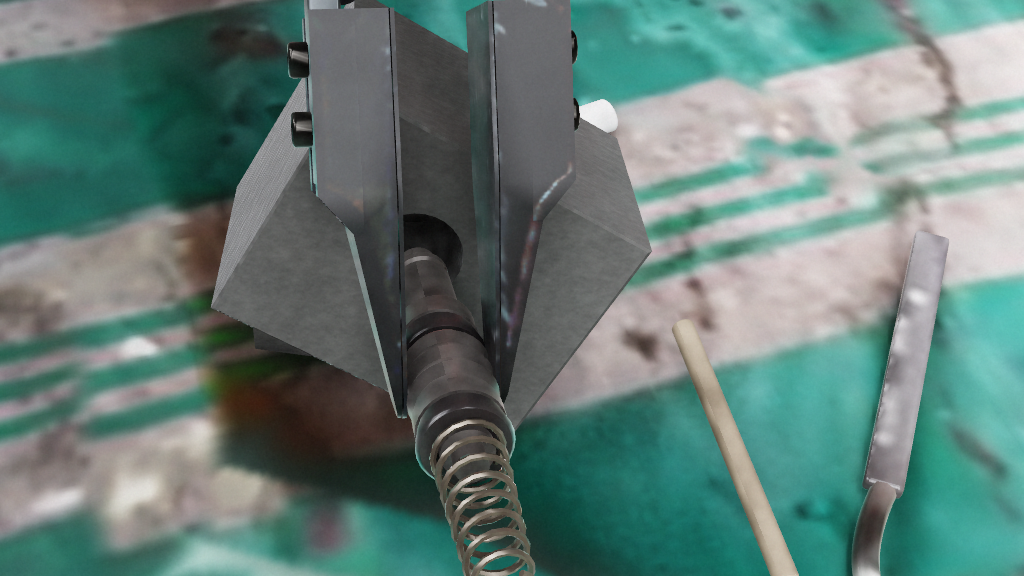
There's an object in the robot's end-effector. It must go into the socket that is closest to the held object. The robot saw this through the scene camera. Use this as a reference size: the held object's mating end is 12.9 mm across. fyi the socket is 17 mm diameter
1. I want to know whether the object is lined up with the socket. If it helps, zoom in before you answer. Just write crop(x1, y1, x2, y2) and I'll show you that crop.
crop(260, 130, 590, 460)
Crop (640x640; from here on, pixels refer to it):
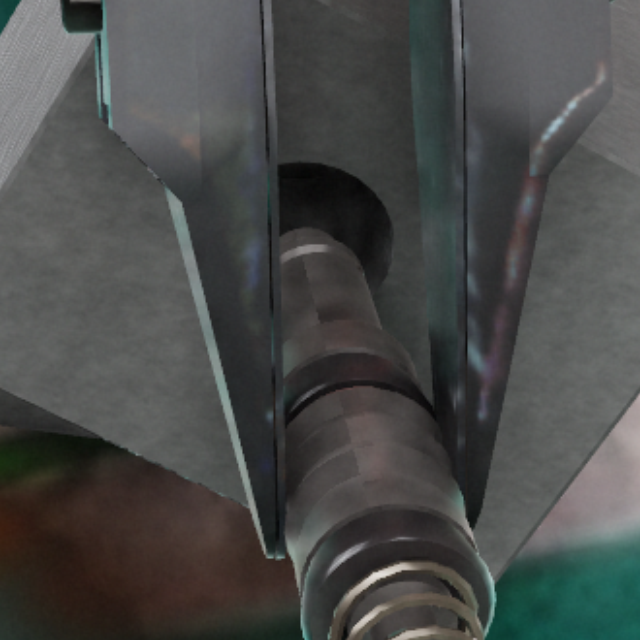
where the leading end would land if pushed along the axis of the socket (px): (303, 228)
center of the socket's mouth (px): (301, 244)
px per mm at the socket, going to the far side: 9.5

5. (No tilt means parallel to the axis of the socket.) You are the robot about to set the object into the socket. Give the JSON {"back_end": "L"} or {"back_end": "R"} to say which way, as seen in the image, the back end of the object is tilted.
{"back_end": "R"}

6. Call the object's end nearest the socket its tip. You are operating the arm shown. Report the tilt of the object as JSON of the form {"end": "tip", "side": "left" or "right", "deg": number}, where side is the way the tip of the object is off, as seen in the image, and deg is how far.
{"end": "tip", "side": "left", "deg": 6.6}
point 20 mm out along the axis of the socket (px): (304, 357)
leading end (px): (304, 261)

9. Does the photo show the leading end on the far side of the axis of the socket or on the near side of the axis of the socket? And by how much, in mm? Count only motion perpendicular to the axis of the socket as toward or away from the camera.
1.7 mm to the near side

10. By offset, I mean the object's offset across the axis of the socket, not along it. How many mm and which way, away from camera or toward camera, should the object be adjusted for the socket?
1.7 mm away from the camera.
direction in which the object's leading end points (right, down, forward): [-0.18, -0.47, 0.86]
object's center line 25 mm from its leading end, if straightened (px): (307, 410)
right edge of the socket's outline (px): (394, 242)
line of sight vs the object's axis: 28.4°

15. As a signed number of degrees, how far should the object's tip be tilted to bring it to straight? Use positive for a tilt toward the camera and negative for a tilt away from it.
+1.6°

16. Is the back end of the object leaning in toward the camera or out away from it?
toward
